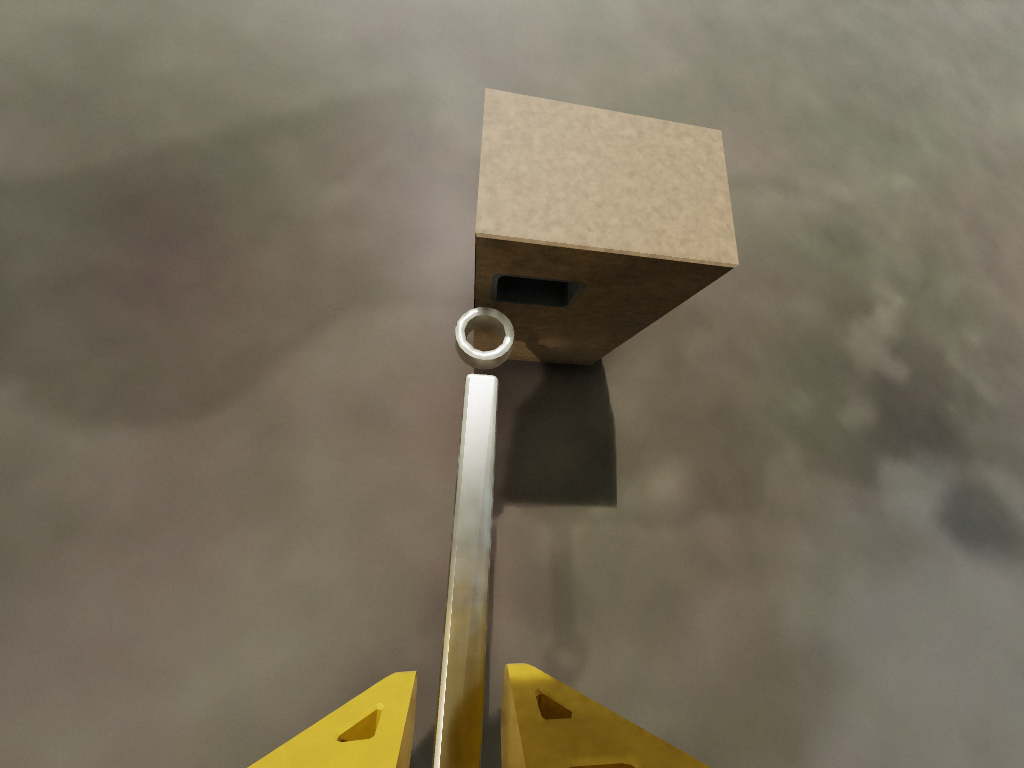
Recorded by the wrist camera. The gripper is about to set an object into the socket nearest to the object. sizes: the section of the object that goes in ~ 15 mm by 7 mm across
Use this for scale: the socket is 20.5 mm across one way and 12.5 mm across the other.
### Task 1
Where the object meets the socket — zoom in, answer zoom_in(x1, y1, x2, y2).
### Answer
zoom_in(300, 190, 630, 520)
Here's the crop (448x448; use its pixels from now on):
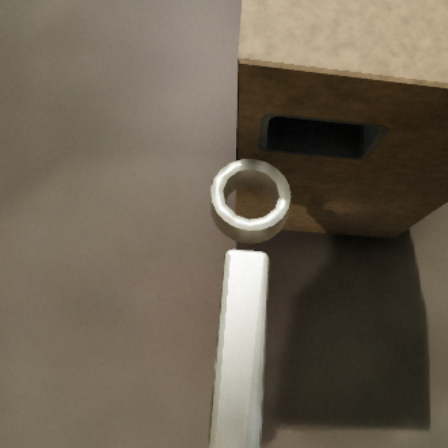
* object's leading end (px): (252, 166)
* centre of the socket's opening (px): (319, 139)
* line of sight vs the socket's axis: 61°
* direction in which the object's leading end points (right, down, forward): [0.03, -0.95, 0.32]
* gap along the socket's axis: 5.6 mm
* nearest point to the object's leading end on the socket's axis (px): (319, 166)
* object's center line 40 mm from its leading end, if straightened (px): (240, 382)
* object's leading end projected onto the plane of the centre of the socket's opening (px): (254, 140)
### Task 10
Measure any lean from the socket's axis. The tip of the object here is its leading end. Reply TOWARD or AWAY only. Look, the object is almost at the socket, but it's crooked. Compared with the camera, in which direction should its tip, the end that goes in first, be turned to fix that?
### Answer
TOWARD
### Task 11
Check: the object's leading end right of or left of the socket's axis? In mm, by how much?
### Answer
left, 12.7 mm
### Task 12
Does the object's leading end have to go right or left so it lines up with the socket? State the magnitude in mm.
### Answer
right, 12.7 mm
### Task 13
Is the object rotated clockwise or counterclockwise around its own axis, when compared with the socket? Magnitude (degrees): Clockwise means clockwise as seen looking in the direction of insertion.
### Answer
0°
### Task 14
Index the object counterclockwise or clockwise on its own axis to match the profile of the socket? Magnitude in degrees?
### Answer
0°
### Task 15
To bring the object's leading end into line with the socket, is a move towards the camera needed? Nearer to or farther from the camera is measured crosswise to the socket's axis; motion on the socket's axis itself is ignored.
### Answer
yes
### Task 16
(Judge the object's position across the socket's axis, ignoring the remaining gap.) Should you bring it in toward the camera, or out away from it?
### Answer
In toward the camera
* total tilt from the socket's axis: 6°
